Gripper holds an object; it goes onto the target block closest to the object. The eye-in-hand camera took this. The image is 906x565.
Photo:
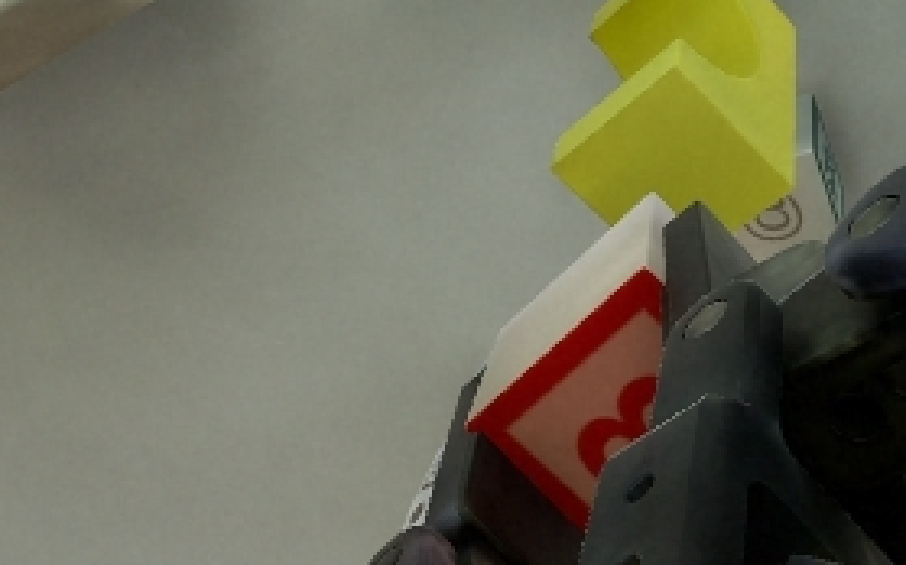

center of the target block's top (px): x=670, y=179
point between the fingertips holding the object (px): x=630, y=345
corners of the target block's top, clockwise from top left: x=546, y=170, x=676, y=63, x=797, y=188, x=666, y=281
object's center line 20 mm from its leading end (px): x=643, y=398
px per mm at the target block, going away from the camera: 5.3
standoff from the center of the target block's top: 3.89 cm
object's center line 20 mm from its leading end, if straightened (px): x=634, y=432
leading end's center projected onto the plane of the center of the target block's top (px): x=671, y=189

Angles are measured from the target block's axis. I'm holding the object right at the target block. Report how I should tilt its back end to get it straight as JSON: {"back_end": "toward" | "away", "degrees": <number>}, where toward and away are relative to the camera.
{"back_end": "away", "degrees": 16}

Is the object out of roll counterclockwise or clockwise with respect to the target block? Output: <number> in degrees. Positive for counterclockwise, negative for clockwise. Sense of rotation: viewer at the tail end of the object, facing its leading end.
1

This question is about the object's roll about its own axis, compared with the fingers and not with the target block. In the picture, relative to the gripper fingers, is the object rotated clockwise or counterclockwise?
It's rotated counterclockwise.

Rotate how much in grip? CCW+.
-3°

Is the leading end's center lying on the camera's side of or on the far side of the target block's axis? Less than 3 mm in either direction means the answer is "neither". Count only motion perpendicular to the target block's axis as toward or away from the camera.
neither

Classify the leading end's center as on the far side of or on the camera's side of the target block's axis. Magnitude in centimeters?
0.20 cm to the far side
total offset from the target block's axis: 0.20 cm
